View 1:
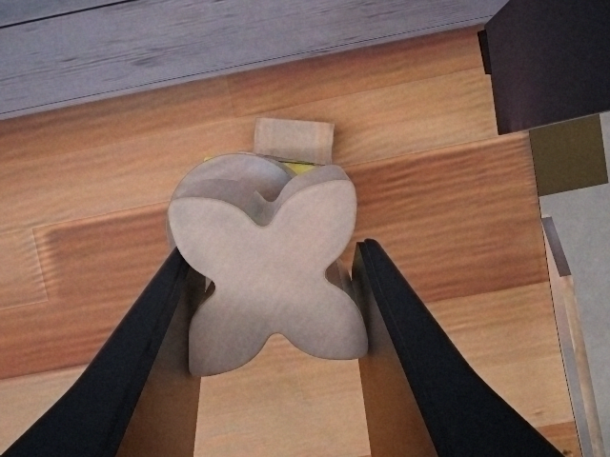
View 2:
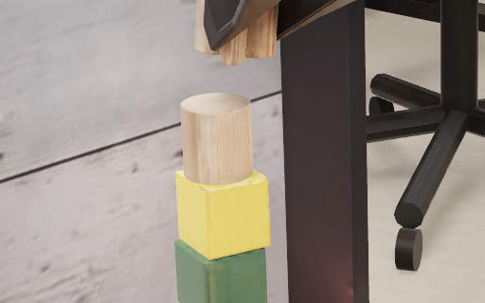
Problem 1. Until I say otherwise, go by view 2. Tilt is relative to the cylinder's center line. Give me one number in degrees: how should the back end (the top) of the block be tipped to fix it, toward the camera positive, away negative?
-3°

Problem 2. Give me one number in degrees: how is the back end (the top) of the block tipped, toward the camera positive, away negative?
+3°

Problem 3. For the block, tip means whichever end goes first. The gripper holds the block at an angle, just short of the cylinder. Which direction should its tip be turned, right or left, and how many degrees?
Right, 5 degrees

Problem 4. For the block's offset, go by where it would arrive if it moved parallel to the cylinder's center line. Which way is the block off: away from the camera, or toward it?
away

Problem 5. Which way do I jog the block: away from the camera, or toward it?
toward

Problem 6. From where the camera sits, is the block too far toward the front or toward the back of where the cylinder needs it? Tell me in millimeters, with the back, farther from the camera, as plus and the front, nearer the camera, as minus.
+4 mm

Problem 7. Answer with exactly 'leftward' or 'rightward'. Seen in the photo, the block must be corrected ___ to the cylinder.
leftward

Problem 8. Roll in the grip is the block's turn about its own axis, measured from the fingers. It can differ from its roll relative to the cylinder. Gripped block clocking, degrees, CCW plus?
+5°

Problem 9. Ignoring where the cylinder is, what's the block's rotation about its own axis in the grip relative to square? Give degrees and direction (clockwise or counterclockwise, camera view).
5° counterclockwise

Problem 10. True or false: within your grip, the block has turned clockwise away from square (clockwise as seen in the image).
False
